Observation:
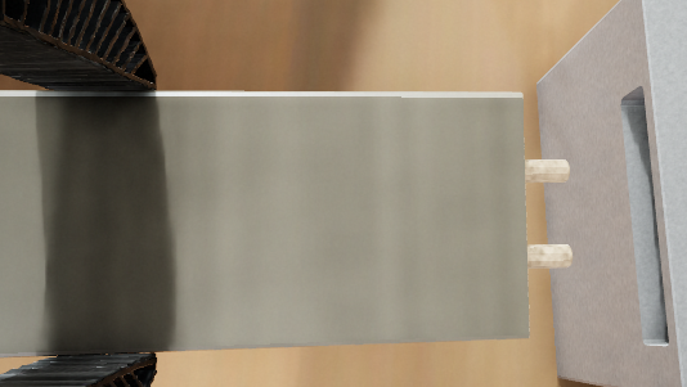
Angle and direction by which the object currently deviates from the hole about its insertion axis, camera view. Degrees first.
7.9° clockwise
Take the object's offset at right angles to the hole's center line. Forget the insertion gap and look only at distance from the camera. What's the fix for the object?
Move it toward the camera.
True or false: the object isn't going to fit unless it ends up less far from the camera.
True
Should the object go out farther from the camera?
No
